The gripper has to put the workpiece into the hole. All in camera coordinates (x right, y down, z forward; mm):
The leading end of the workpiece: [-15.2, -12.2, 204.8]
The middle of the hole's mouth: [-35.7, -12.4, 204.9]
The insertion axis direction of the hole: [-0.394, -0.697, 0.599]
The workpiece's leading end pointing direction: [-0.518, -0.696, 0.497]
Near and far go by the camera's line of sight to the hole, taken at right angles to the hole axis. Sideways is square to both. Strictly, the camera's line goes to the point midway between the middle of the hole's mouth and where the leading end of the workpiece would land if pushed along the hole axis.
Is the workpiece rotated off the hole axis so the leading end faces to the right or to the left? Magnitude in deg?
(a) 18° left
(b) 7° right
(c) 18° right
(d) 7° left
d
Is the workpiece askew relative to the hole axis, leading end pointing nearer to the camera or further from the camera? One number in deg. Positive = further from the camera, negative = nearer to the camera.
-6
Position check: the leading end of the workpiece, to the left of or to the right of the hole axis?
right
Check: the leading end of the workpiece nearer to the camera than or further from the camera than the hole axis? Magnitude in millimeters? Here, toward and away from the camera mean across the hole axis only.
4.1 mm further
